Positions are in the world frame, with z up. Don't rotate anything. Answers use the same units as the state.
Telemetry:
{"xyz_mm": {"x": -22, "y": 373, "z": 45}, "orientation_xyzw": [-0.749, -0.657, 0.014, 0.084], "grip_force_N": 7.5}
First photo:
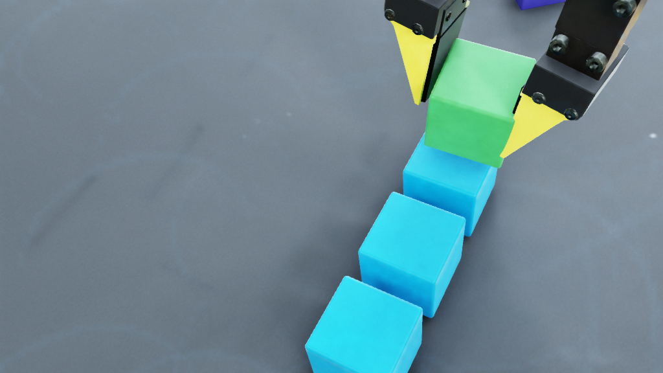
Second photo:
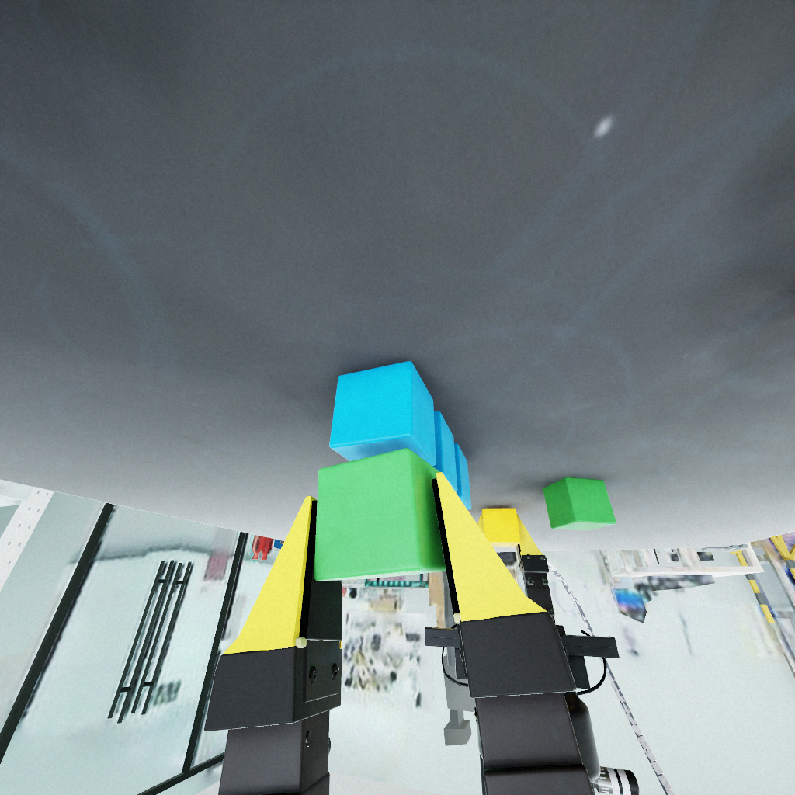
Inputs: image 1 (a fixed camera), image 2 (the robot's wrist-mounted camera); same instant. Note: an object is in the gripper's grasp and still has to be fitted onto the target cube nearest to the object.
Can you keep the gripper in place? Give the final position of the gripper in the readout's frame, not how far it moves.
{"x": -22, "y": 373, "z": 45}
